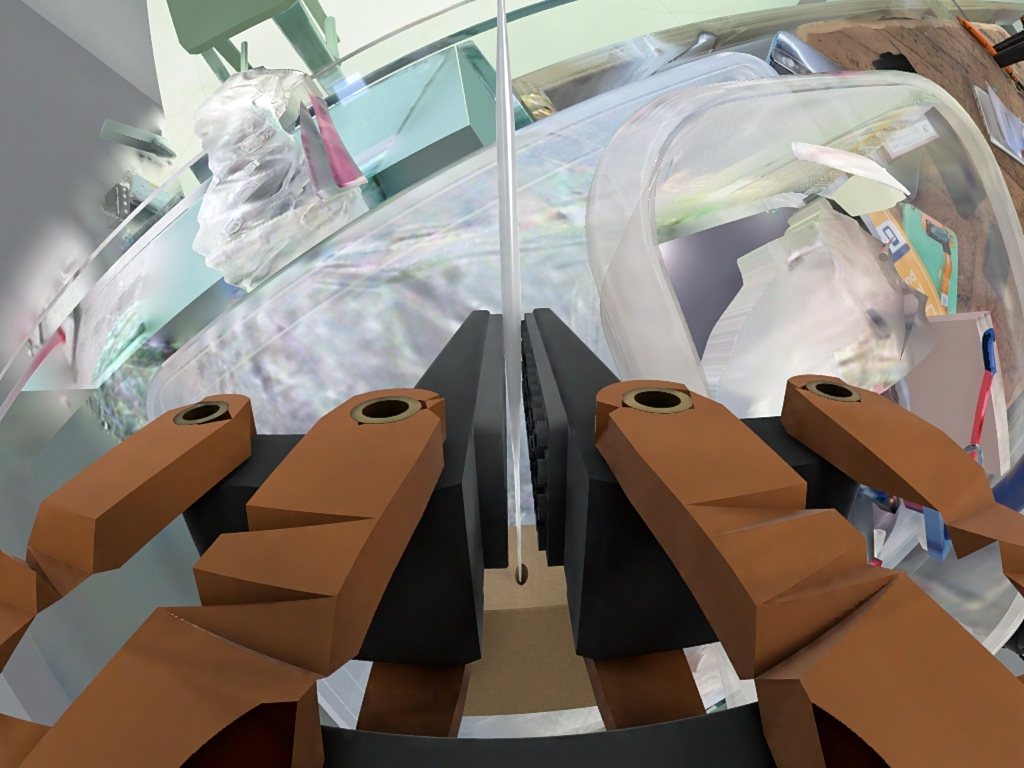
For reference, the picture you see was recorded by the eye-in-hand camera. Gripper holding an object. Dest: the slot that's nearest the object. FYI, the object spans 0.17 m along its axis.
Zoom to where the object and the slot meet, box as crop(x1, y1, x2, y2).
crop(450, 470, 610, 630)
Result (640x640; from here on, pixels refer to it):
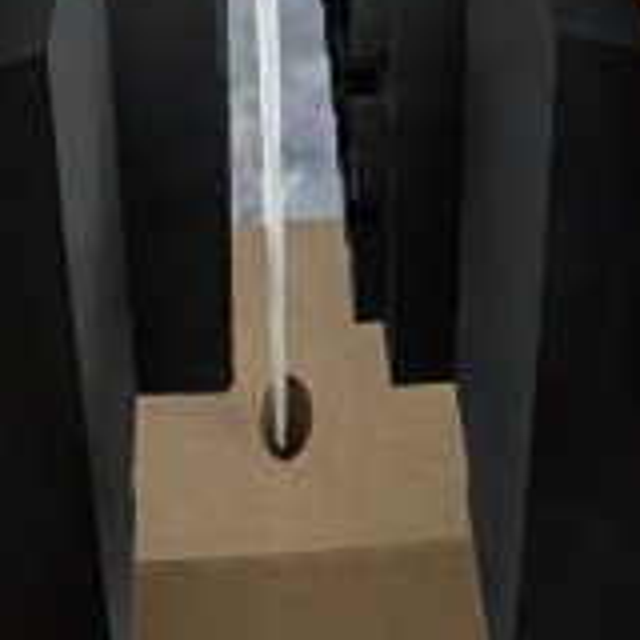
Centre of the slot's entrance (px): (286, 416)
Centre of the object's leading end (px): (280, 438)
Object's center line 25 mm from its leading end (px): (269, 74)
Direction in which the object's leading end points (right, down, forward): [0.03, 0.99, 0.11]
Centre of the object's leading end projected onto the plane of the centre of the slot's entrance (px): (281, 443)
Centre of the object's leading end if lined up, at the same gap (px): (286, 411)
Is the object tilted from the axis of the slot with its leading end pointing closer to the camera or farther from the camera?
Closer
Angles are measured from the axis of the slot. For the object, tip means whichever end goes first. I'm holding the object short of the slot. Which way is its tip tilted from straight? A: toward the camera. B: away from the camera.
A
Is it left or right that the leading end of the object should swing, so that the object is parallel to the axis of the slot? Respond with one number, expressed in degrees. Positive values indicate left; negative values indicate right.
-1
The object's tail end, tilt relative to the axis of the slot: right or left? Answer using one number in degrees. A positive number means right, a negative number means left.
1
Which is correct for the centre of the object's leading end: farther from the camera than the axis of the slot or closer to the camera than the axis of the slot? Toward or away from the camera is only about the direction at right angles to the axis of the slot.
Closer
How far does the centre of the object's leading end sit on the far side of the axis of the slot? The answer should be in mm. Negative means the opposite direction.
-2.9
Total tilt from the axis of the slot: 8°
